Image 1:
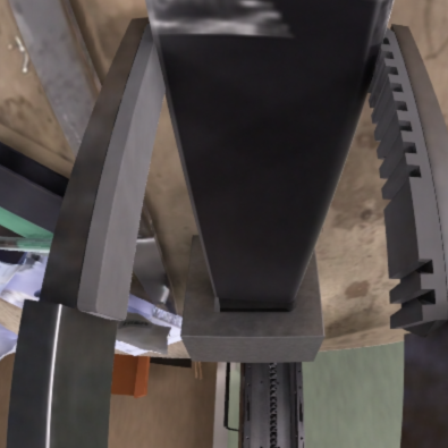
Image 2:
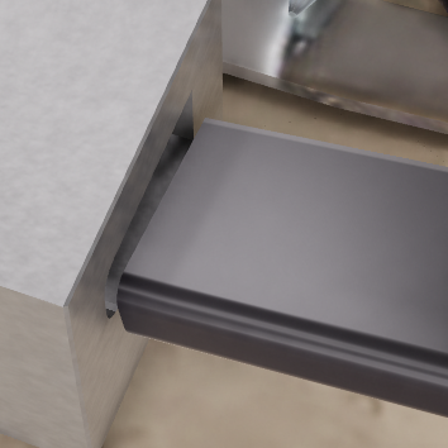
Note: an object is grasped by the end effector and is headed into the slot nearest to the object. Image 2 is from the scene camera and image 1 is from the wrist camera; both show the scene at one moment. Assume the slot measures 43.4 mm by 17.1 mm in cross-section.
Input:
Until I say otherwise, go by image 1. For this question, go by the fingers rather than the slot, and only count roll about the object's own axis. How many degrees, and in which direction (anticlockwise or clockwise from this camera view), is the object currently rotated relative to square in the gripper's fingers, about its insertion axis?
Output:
2°, clockwise

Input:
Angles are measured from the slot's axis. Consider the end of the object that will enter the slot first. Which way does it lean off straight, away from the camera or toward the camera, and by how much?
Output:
Away from the camera, 11°

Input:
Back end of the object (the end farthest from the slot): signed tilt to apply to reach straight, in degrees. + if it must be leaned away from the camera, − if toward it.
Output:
11°

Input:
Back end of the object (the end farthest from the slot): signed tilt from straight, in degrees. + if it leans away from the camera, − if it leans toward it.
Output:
-11°

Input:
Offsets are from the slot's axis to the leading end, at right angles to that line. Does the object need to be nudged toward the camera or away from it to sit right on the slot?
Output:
Toward it

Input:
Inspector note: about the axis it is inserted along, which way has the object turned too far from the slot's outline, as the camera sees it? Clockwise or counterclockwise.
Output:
clockwise

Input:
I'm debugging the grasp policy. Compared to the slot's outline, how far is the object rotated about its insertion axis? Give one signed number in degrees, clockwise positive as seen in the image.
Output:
4°
